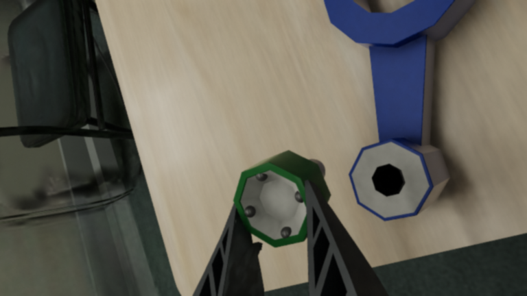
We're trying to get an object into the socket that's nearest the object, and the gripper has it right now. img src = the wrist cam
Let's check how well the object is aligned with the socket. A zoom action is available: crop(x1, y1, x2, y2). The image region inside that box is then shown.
crop(230, 60, 430, 260)
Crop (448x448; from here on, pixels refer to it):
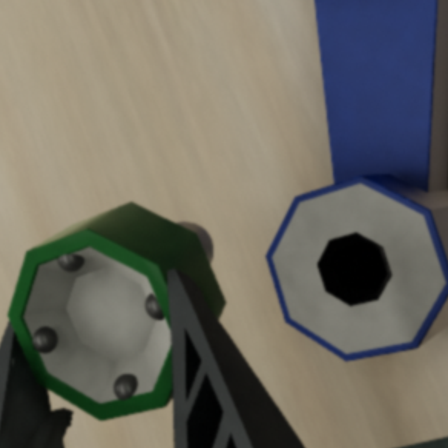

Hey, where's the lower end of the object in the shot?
(191, 245)

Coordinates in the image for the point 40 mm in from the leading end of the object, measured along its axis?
(107, 316)

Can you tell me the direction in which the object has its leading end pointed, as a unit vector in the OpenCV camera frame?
[0.46, -0.24, 0.85]

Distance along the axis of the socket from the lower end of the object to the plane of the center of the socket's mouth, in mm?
21.4 mm

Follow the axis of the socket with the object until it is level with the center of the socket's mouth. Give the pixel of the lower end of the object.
(236, 236)

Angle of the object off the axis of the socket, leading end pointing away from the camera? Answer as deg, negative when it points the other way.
5

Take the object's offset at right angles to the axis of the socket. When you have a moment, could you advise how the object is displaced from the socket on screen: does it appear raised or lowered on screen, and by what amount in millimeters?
Raised, 12.8 mm

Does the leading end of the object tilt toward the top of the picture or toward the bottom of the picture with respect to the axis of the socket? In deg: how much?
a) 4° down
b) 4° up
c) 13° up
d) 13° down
c

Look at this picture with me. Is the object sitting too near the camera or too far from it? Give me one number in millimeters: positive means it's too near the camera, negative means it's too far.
-23.5 mm

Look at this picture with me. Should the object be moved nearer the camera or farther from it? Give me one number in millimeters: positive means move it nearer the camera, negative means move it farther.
+23.5 mm
